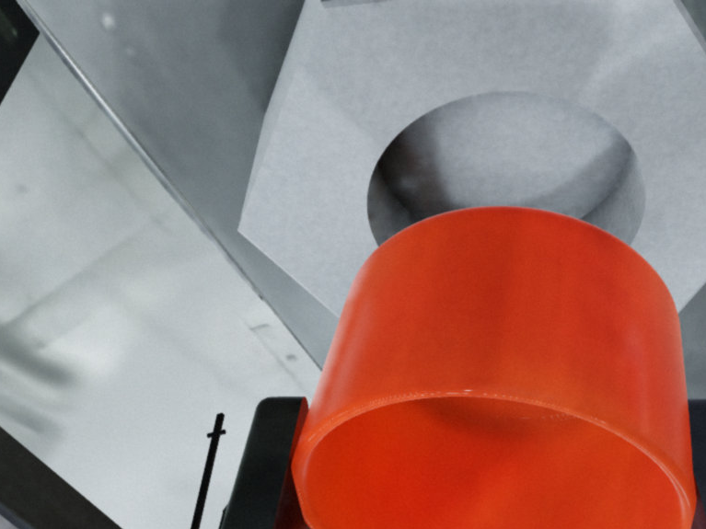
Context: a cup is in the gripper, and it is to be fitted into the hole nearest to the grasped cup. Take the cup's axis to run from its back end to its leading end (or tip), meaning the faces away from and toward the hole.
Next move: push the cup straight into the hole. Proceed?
Not yet. Swing the cup's back end 7° right, pivoting on its leading end. Shift the cup 13.9 mm away from the camera. Then push it straight in.
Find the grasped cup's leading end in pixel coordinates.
(510, 322)
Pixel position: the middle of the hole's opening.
(504, 210)
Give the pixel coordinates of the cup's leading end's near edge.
(505, 198)
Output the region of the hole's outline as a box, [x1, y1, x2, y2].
[367, 91, 645, 307]
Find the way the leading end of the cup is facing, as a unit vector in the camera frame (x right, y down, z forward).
[0.16, -0.75, 0.64]
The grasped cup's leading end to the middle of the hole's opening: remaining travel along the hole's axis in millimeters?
43.6 mm
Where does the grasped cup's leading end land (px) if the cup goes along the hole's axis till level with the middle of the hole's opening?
(503, 152)
